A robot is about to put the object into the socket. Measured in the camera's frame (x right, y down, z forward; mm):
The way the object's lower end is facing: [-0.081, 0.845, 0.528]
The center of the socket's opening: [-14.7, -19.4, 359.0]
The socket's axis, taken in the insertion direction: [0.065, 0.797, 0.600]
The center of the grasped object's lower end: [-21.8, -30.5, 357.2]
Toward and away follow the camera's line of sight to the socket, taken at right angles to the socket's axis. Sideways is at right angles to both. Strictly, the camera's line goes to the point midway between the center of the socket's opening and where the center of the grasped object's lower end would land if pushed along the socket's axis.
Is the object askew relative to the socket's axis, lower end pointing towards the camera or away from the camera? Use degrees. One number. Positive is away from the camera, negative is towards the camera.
-4
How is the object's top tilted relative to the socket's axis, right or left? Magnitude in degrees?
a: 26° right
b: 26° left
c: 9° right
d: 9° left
c
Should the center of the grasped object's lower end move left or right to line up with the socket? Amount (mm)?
Right, 6 mm
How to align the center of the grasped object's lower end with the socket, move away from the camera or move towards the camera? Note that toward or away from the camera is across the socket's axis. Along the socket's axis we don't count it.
Towards
